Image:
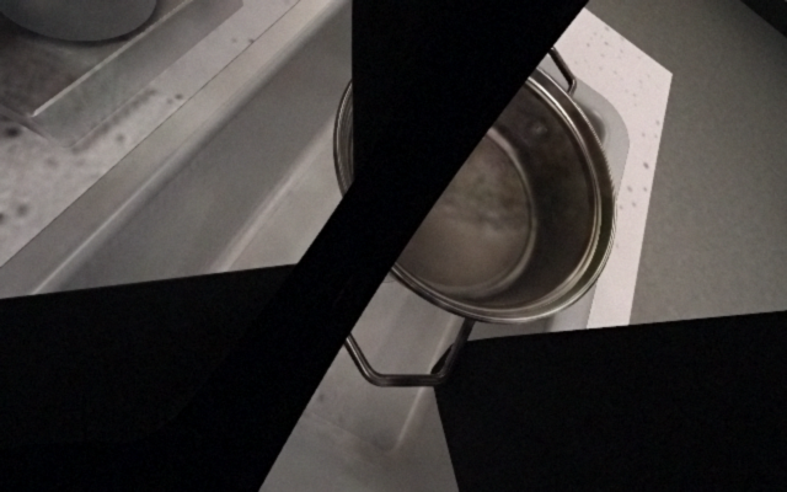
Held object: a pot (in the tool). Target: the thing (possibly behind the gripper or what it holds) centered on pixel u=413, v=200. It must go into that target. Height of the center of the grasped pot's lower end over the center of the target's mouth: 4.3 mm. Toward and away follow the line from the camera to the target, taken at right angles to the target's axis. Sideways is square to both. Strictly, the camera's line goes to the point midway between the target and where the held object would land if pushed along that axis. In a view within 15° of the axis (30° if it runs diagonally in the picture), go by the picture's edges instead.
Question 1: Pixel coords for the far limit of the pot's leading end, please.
[499, 143]

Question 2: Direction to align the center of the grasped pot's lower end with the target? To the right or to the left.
left

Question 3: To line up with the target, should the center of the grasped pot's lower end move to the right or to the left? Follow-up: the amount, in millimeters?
left, 10.6 mm

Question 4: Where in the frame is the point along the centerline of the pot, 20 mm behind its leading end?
[476, 176]

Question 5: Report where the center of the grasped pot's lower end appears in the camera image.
[450, 198]

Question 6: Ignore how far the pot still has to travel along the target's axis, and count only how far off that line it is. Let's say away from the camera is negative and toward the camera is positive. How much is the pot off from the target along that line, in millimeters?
-10.6 mm

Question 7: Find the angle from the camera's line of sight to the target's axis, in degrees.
30.5°

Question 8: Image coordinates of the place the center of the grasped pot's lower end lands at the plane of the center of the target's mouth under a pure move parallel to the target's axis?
[446, 202]

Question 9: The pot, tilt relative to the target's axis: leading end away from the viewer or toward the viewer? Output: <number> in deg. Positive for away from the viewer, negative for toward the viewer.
+0.2

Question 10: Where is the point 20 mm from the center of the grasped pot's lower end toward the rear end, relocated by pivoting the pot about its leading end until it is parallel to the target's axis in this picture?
[475, 175]

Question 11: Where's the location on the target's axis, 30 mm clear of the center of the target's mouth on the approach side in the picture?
[443, 163]

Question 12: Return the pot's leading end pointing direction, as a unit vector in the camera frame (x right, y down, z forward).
[-0.27, 0.24, 0.93]

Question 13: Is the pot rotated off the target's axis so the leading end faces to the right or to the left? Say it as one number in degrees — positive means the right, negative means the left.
-1.2

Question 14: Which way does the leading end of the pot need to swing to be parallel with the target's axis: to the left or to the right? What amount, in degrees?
right, 1.2°
